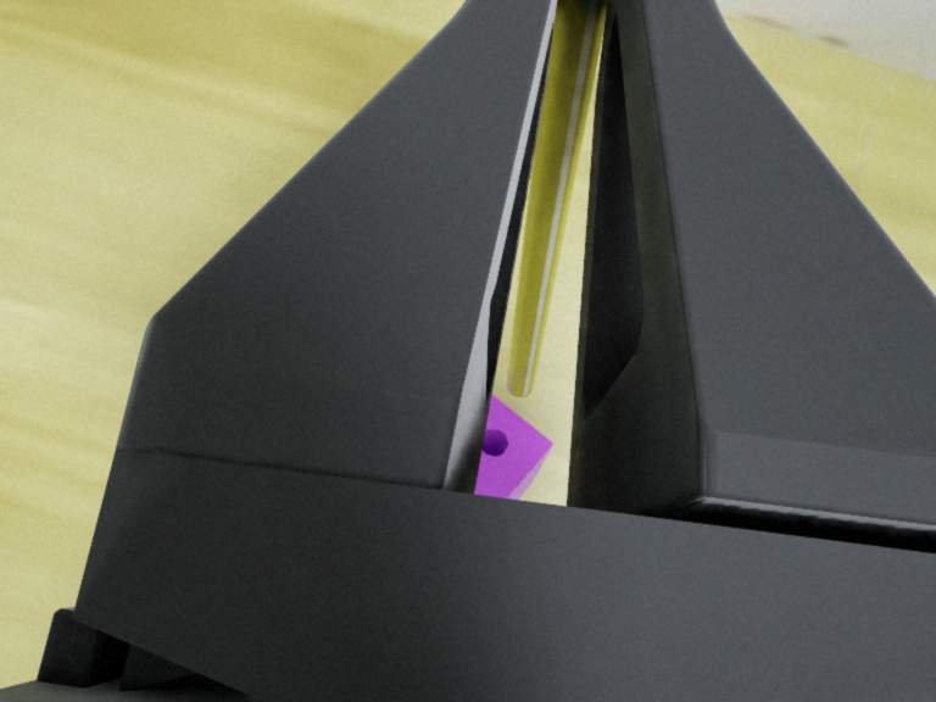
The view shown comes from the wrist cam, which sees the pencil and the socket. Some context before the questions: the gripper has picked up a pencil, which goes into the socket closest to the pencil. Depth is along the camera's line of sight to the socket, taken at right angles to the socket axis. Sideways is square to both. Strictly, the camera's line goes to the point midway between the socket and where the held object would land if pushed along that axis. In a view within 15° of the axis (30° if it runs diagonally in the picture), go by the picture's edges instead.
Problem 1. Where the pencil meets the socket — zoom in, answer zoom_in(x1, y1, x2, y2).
zoom_in(410, 290, 620, 500)
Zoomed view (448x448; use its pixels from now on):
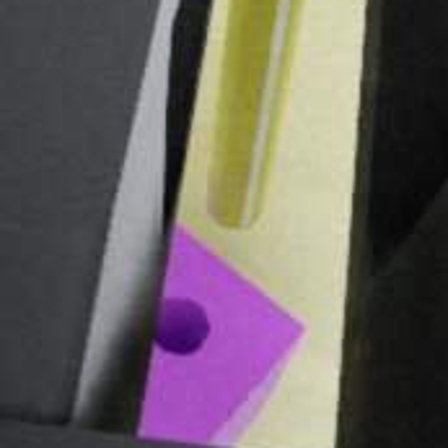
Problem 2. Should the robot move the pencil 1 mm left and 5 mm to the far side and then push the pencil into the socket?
No. That move goes the wrong way. Tilt the pencil's back end 5.8° right and 5.0° to the far side, pivoting on its leading end. Move the pencil 1 mm left and 5 mm to the near side. Then push it straight in.
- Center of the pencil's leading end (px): [235, 202]
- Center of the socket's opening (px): [178, 325]
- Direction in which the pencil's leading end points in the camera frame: [-0.01, 0.49, 0.87]
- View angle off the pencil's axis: 26.9°
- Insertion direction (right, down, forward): [-0.14, 0.52, 0.84]
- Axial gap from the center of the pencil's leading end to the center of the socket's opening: 27 mm
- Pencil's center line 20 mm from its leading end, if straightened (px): [269, 118]
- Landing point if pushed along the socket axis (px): [197, 298]
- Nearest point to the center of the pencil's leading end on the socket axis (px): [214, 232]
